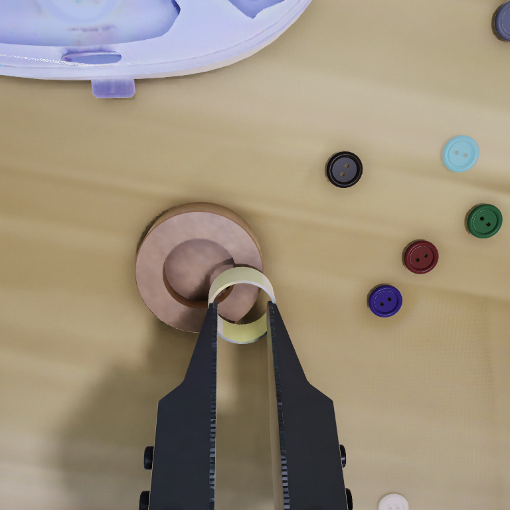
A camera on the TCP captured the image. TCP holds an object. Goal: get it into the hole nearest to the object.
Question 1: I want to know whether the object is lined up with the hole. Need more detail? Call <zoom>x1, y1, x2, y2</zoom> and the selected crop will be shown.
<zoom>70, 150, 340, 420</zoom>
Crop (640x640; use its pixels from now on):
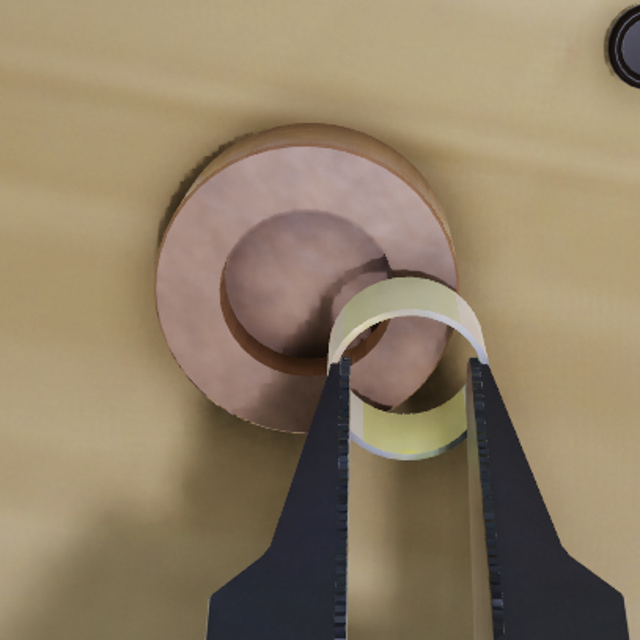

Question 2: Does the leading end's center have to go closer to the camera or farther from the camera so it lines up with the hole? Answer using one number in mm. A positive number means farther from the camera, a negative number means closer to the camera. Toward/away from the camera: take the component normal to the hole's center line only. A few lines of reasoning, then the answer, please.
Leading end at (406, 349), hole at (307, 294)
Gap along the axis ≈ 3.4 mm
Pushed straight in, it lands at (405, 340)
Its miss has a component of 42.6 px farther from the camera
Scale that way ≈ 7.42 px/mm
Offset = 42.6 / 7.42 = 5.7 mm
=> -5.7

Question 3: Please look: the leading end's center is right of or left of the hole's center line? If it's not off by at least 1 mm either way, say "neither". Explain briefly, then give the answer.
Leading end at (406, 349), hole at (307, 294)
Gap along the axis ≈ 3.4 mm
Pushed straight in, it lands at (405, 340)
Its miss has a component of 100.2 px right
Scale that way ≈ 7.82 px/mm
Offset = 100.2 / 7.82 = 12.8 mm
=> Right

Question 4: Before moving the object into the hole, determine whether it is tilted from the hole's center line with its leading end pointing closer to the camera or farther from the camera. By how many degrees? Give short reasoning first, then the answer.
If it were straight, the object would be seen about 20° from end-on
It's seen about 23° from end-on
Its back end leans 23 - 20 = 3° farther from the camera, so its leading end points closer to the camera
=> 3° closer
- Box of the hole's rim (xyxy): [219, 209, 394, 376]
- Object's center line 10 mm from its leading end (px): (409, 383)
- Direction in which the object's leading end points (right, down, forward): [-0.06, -0.32, 0.95]
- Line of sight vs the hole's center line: 18°
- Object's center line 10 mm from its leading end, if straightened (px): (408, 379)
